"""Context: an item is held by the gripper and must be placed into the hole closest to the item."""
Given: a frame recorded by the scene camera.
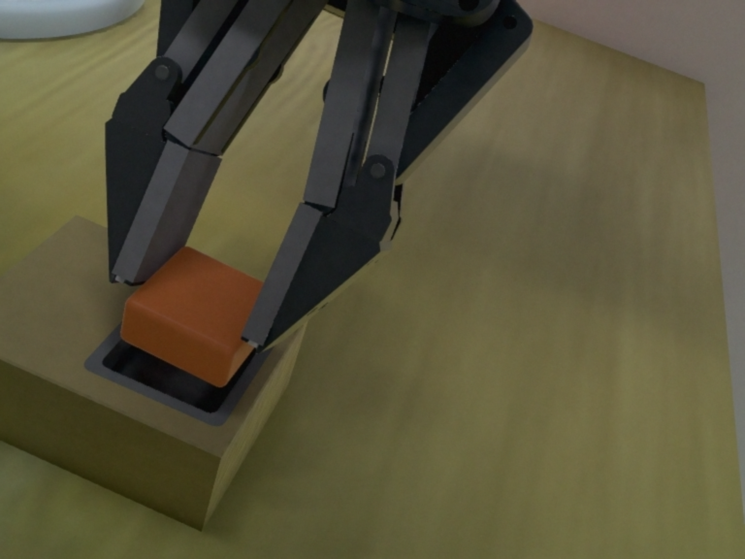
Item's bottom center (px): (198, 333)
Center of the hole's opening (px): (185, 351)
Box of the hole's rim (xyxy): [98, 295, 264, 415]
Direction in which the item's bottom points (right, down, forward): [-0.29, 0.75, 0.59]
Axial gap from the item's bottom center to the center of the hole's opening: 0.74 cm
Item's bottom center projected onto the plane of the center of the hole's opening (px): (193, 352)
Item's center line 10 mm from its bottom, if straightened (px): (203, 306)

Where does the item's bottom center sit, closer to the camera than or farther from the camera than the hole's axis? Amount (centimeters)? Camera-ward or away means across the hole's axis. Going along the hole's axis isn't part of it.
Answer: Farther, 0.03 cm

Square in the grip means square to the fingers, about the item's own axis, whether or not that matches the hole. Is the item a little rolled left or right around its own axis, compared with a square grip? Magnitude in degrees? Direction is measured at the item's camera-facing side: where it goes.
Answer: 0°

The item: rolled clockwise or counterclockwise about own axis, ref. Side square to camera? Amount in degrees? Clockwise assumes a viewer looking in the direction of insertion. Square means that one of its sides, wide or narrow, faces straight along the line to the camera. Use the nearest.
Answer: Clockwise, 20°

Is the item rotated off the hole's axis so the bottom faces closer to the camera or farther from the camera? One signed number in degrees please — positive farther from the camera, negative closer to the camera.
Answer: 0
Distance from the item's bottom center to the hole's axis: 0.23 cm
